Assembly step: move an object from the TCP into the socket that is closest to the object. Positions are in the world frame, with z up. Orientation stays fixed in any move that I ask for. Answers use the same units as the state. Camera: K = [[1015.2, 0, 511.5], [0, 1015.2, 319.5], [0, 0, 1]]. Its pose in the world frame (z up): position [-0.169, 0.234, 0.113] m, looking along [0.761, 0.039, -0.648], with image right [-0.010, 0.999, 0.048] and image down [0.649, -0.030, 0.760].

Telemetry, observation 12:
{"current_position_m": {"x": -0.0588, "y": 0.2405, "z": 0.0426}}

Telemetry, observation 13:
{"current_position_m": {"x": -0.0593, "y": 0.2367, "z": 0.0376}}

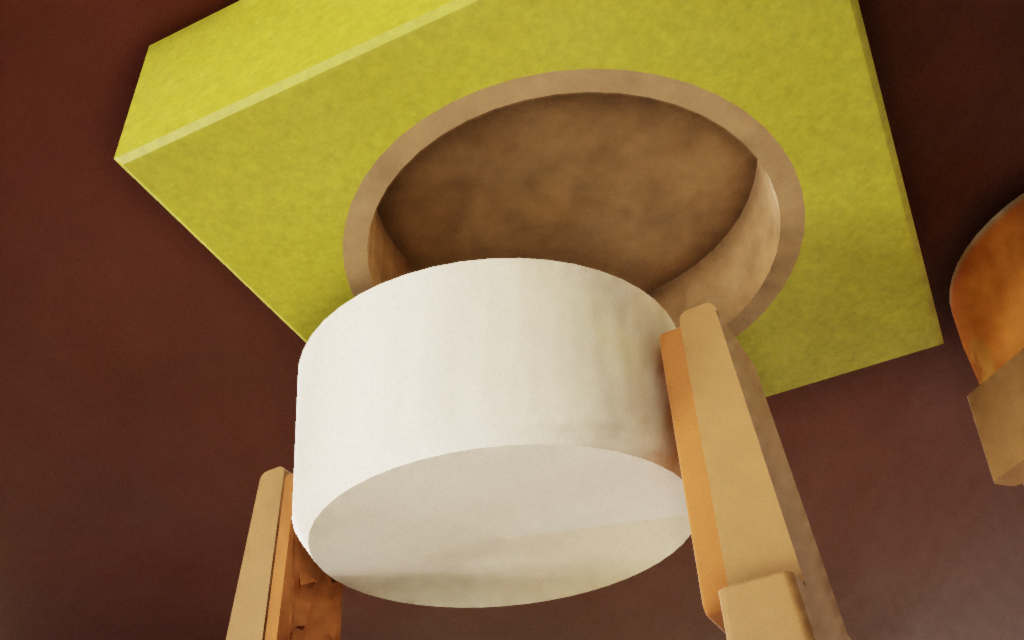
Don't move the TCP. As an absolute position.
{"x": -0.0593, "y": 0.2367, "z": 0.0376}

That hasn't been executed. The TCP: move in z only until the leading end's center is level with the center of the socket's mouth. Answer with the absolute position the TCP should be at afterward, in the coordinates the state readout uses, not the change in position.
{"x": -0.0593, "y": 0.2367, "z": 0.0306}
